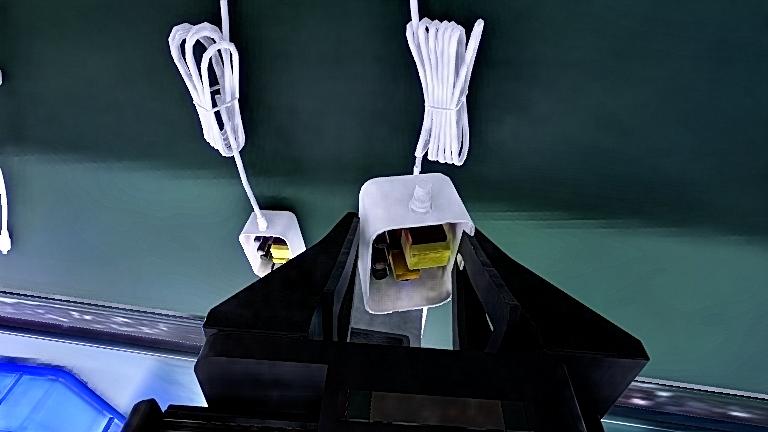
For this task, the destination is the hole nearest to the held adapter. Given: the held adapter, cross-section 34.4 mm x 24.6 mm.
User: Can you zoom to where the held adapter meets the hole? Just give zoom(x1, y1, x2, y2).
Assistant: zoom(220, 112, 540, 432)
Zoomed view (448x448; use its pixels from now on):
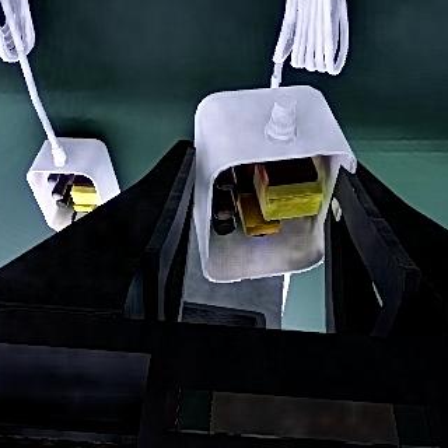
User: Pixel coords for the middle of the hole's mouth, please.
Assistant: (207, 343)
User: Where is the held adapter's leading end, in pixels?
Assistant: (254, 241)
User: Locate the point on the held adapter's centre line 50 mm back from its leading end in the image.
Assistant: (275, 113)
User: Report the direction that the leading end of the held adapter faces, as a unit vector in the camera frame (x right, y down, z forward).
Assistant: [-0.07, 0.70, 0.71]
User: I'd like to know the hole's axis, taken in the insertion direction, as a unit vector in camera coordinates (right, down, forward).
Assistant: [-0.07, 0.72, 0.69]
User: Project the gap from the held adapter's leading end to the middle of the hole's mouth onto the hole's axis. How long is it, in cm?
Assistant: 6.3 cm
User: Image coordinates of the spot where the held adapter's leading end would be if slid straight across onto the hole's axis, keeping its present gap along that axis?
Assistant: (217, 236)
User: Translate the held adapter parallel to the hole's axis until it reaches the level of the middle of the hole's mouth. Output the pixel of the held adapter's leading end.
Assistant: (236, 347)
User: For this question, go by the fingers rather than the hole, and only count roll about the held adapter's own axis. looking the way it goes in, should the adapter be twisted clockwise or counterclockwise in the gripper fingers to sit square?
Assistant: clockwise
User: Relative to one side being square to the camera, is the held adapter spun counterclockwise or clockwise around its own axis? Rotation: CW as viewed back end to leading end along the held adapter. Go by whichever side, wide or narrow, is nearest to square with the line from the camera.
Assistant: counterclockwise
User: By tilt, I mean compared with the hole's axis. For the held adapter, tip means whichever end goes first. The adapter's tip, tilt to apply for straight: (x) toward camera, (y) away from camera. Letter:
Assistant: x
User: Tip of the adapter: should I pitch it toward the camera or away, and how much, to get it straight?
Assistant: Toward, 2°
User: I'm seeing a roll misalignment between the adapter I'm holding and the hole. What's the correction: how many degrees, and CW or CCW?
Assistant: 18° CW
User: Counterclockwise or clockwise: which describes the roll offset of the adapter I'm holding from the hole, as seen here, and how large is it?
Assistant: Counterclockwise, 18°.
